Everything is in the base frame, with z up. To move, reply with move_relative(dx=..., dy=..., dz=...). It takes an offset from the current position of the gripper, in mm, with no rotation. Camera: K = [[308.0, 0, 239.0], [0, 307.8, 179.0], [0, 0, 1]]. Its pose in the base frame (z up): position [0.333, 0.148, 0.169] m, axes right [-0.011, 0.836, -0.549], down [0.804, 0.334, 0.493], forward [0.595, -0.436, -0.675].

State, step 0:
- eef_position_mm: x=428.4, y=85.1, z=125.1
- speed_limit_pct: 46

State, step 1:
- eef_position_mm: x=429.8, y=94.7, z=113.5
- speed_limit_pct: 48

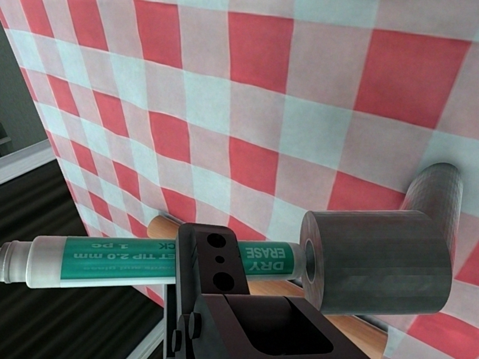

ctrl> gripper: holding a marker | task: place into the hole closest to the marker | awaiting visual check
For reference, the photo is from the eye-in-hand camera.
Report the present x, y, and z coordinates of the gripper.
x=429.8, y=94.7, z=113.5
